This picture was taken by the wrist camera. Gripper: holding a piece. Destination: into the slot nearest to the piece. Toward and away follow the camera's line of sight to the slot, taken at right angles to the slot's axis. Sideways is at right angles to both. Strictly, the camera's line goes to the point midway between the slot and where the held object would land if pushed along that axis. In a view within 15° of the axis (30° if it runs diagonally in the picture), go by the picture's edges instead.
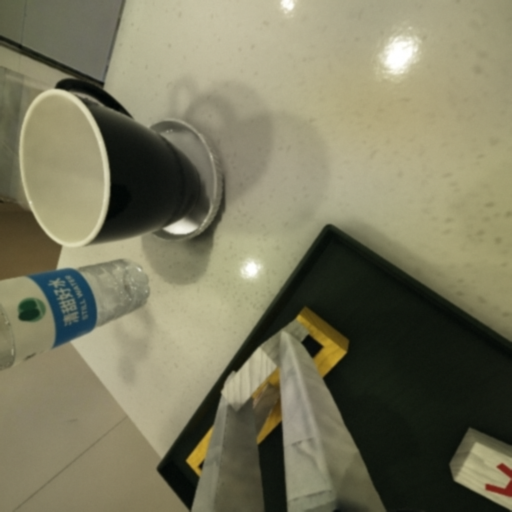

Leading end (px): (287, 342)
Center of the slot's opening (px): (302, 356)
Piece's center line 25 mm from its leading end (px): (272, 356)
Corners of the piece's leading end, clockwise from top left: (296, 318), (310, 331), (278, 366), (266, 352)
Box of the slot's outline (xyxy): [281, 333, 324, 378]
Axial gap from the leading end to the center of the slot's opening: 19 mm
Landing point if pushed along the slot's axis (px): (295, 330)
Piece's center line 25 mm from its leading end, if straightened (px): (273, 363)
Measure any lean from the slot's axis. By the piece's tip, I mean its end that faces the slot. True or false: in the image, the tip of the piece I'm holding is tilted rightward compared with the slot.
True
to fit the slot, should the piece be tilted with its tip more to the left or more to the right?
left
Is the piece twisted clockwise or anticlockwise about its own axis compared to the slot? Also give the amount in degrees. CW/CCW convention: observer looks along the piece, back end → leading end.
3° clockwise
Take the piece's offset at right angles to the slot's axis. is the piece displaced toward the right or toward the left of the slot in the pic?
toward the left
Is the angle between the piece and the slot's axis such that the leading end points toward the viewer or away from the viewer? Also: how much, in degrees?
8° away
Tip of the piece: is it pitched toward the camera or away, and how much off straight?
Away, 8°
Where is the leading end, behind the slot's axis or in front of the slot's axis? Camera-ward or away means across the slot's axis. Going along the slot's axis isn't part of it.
In front
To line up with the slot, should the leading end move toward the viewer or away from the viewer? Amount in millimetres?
16 mm away
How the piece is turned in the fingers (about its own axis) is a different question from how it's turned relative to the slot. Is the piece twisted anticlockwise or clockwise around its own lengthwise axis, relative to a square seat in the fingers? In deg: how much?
12° anticlockwise
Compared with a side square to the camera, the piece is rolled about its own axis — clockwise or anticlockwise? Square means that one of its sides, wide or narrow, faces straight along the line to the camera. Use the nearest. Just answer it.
Anticlockwise
